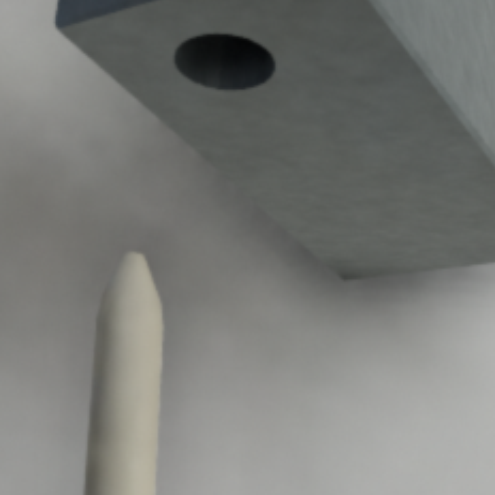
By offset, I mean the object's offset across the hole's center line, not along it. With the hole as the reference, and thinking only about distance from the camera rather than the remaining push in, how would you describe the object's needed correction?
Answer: Closer to the camera
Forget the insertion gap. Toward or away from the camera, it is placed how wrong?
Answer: Too far away from the camera
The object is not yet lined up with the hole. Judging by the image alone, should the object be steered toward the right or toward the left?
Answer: Toward the right
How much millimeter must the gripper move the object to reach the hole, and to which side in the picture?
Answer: 5.3 mm to the right
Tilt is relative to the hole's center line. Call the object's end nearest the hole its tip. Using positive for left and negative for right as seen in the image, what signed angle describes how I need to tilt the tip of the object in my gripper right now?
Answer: -5°
